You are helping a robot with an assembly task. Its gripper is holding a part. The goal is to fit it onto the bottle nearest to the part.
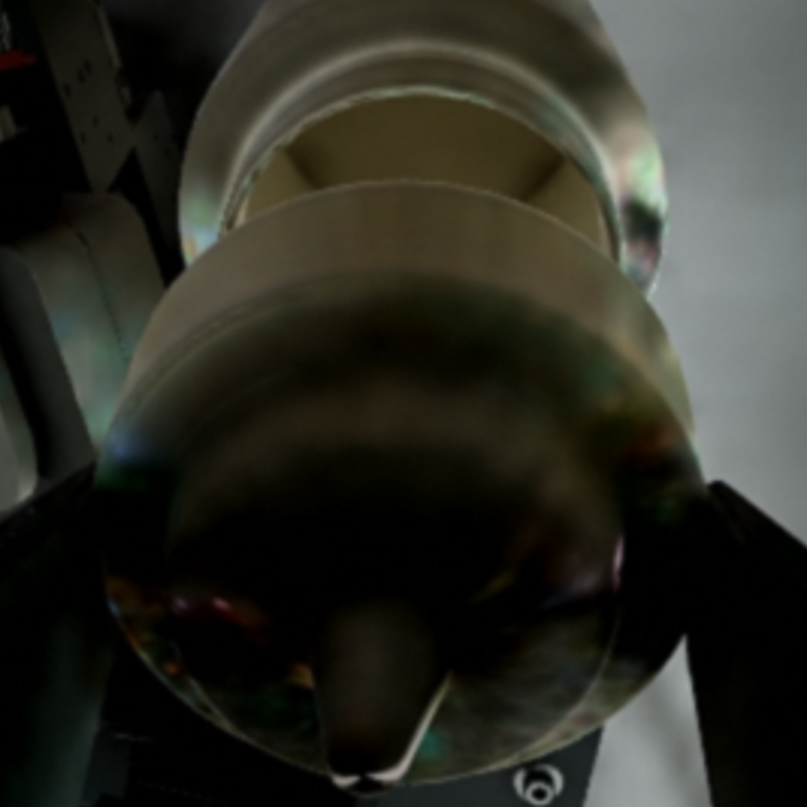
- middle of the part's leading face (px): [405, 433]
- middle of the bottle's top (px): [419, 286]
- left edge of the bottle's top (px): [211, 277]
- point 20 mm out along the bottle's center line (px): [416, 348]
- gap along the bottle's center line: 3.50 cm
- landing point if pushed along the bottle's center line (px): [411, 311]
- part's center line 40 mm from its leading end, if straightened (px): [394, 657]
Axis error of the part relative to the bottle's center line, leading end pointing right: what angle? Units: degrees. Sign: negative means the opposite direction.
1
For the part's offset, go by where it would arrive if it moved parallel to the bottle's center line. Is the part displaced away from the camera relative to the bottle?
Yes
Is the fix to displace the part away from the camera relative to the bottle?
No
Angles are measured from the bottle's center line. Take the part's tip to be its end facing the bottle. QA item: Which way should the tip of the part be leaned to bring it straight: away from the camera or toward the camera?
The tip should be leaned 7° away from the camera.
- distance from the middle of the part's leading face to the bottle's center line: 0.35 cm
